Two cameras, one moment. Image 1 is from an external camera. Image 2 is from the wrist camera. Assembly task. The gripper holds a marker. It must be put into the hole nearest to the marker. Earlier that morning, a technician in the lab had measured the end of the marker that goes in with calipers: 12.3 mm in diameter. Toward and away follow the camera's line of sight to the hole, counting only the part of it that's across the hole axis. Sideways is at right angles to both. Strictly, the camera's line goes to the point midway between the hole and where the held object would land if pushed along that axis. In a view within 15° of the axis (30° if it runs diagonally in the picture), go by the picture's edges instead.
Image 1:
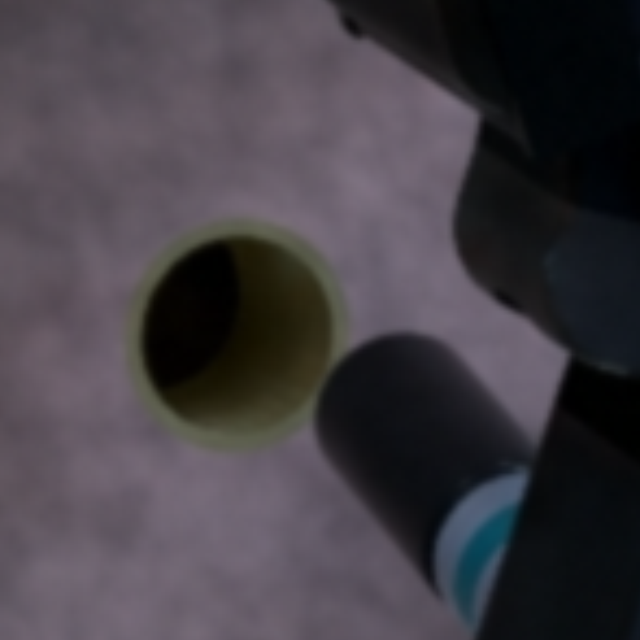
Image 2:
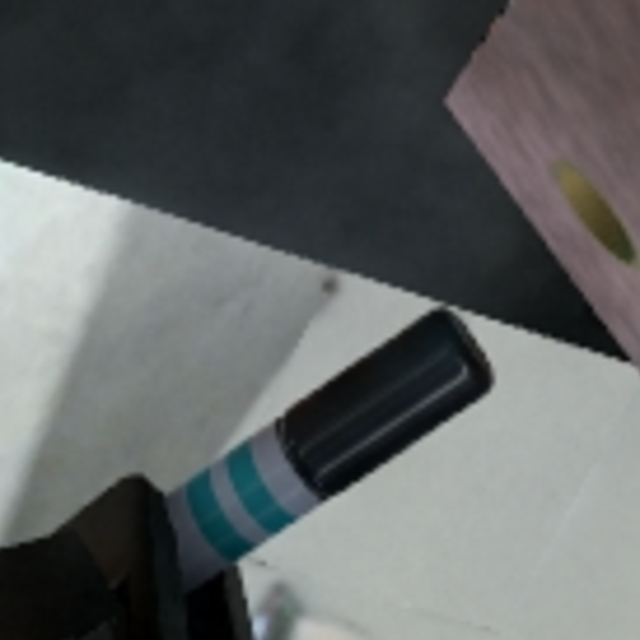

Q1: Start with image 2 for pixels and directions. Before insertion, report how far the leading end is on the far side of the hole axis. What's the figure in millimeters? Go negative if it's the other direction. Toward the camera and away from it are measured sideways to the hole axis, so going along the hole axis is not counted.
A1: +3.2
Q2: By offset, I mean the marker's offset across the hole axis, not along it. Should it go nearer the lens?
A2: Yes
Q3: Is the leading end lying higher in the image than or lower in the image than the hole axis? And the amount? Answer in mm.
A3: Lower, 3.6 mm
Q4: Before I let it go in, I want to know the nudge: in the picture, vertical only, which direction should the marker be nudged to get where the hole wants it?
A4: Up
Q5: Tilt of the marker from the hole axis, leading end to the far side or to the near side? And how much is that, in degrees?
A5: Near side, 16°
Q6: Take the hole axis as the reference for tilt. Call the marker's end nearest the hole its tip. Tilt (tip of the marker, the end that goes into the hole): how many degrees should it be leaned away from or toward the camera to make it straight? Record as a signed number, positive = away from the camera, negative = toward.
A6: 16°
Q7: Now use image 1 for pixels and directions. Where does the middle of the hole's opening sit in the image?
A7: (237, 335)
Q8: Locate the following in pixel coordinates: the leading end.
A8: (387, 402)
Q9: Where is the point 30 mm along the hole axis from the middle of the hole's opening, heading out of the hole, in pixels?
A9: (365, 392)
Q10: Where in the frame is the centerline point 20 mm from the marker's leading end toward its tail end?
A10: (484, 516)
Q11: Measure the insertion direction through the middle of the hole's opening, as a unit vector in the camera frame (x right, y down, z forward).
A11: [-0.36, -0.18, 0.92]
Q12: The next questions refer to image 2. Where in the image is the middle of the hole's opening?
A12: (595, 214)
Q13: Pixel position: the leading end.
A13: (472, 342)
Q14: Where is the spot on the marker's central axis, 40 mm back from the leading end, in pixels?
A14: (214, 518)
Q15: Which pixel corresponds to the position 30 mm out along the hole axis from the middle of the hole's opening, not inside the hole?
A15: (404, 355)
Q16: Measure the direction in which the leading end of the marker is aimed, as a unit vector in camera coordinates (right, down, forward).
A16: [0.82, -0.58, -0.06]
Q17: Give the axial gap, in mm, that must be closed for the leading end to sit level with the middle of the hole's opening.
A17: 22.0 mm
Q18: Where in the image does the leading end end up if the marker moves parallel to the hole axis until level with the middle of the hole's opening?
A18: (608, 241)
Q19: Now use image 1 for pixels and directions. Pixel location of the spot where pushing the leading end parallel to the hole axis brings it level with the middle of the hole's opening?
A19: (293, 360)
